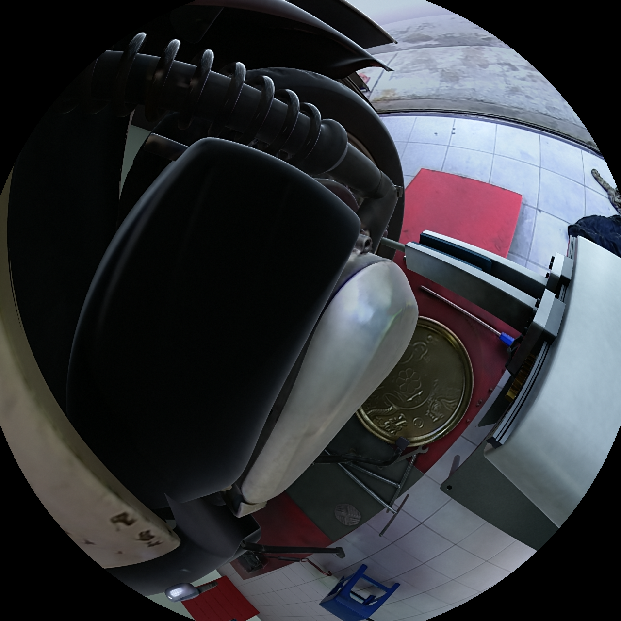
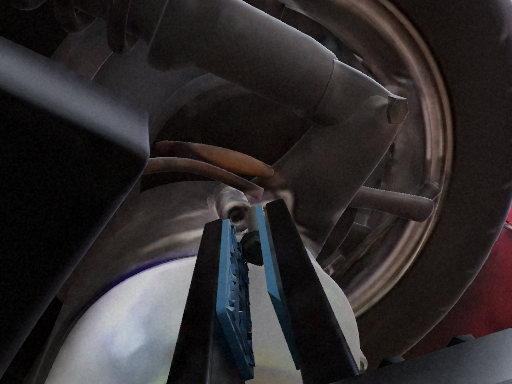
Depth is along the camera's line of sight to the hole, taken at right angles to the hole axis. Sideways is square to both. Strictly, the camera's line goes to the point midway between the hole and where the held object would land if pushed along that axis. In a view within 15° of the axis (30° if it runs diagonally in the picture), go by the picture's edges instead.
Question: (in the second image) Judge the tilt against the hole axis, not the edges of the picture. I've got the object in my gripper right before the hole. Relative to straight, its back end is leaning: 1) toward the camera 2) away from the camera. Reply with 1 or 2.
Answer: 1
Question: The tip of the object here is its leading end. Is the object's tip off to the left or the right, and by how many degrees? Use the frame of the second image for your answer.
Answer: The right, 7.8°
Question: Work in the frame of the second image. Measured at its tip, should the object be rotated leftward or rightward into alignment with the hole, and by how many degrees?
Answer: Leftward, 7.8°
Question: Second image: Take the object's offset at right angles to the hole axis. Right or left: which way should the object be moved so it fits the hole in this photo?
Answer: left
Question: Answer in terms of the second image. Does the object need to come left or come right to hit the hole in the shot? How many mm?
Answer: Left, 7.5 mm
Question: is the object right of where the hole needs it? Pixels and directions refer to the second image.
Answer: yes
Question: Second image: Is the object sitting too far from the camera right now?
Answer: No
